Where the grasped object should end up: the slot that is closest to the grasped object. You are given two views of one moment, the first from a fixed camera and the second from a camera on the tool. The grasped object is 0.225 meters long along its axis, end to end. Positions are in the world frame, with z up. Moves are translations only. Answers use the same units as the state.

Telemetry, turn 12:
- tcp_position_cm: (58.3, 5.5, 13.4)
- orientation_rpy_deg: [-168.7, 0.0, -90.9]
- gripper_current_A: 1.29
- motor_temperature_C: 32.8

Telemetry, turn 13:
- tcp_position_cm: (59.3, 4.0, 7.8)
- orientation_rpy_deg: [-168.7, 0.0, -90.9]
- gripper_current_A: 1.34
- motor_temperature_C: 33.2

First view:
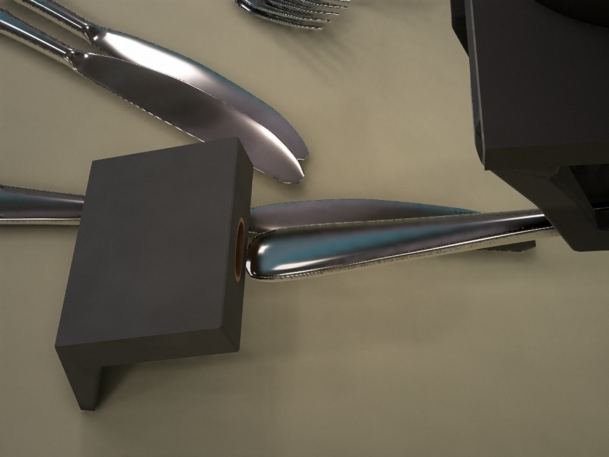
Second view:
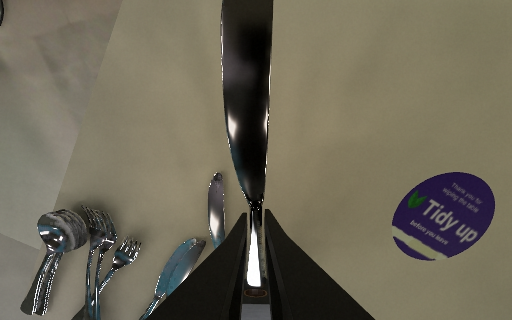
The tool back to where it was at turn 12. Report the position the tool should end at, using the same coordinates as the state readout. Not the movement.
(58.3, 5.5, 13.4)
